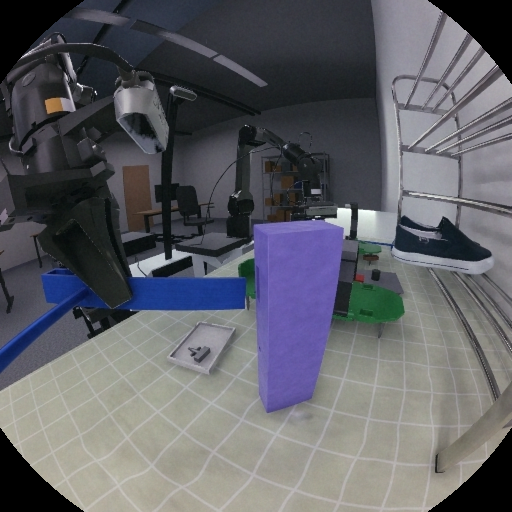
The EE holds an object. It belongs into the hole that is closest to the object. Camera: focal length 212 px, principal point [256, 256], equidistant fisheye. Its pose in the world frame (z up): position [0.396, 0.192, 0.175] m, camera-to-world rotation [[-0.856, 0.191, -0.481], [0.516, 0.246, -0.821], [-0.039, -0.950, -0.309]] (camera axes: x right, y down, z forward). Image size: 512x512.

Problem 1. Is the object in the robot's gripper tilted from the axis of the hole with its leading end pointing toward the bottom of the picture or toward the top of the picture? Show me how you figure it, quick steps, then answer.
Leading end at [245, 293]
50 mm back along its center line: [176, 294]
If it were straight, that would be at [177, 303]
The difference has a component of 9.1 px toward the top of the picture
At about 1.41 px/mm, that's 9.1 / 1.41 = 6.5 mm
Its tail end leans asin(6.5 / 50) = 7° that way, so its leading end points toward the bottom of the picture
Answer: Down
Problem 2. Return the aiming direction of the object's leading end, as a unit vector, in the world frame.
[-0.95, 0.29, -0.12]
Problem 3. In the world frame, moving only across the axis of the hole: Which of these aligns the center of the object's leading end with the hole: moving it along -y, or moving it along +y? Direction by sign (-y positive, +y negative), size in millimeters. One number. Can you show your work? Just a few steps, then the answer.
Move toward the bottom of the picture ≈ -4.5 mm, along [0.11, 0.45, -0.89]
Move to the far side ≈ -15.6 mm, along [-0.22, -0.86, -0.46]
y: -4.5 × 0.45 + -15.6 × -0.86 = 11.4 mm
Answer: -11.4
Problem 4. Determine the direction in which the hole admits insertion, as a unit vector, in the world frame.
[-0.97, 0.25, 0.00]
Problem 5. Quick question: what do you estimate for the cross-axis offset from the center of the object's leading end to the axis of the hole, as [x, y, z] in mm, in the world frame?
[2.9, 11.4, 11.2]
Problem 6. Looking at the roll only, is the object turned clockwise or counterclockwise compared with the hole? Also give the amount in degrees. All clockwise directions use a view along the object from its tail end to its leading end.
8 degrees counterclockwise
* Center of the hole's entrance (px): [258, 284]
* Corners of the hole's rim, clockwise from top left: [256, 264], [259, 268], [259, 303], [257, 298]
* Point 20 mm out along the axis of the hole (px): [228, 289]
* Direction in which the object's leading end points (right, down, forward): [0.97, 0.01, 0.26]
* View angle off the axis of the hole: 75 degrees
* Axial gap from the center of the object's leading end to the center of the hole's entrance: 6.7 mm
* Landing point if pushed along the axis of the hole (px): [253, 291]
